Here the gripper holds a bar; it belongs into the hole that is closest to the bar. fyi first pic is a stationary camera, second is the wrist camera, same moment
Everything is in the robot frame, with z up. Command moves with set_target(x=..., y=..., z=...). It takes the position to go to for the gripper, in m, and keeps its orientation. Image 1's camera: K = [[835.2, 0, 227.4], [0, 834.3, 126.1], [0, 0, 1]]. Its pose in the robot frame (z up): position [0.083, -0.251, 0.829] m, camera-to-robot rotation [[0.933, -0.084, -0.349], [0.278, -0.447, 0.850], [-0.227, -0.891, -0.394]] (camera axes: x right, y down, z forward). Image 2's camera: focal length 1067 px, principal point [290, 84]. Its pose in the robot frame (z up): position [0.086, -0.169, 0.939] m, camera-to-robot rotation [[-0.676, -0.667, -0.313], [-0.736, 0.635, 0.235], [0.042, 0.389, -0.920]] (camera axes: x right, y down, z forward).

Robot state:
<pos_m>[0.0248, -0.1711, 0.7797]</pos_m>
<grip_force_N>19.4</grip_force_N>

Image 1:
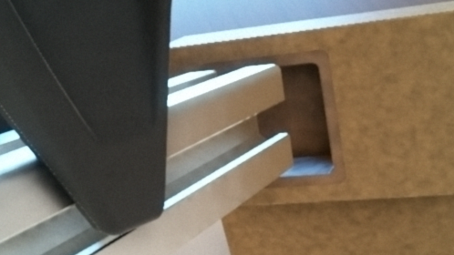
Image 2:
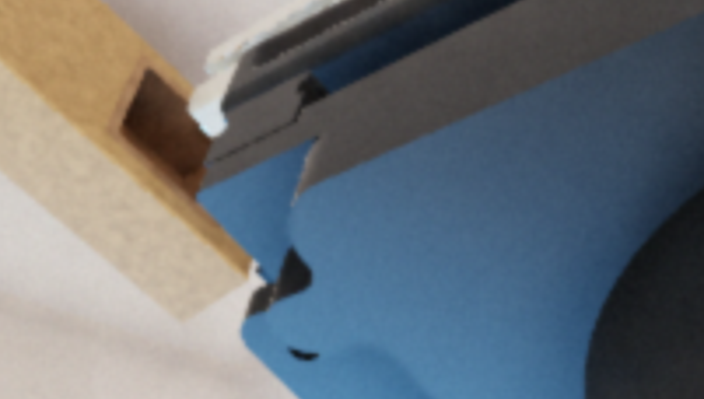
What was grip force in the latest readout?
19.4 N
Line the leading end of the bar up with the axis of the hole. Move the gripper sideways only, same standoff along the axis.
set_target(x=0.0267, y=-0.1720, z=0.7755)
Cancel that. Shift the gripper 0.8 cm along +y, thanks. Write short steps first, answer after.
Now at [0.0248, -0.1711, 0.7797]
Move by [0.0000, 0.0080, 0.0000]
x: 0.0248 + 0.0000 = 0.0248
y: -0.1711 + 0.0080 = -0.1631
z: 0.7797 + 0.0000 = 0.7797
=> set_target(x=0.0248, y=-0.1631, z=0.7797)
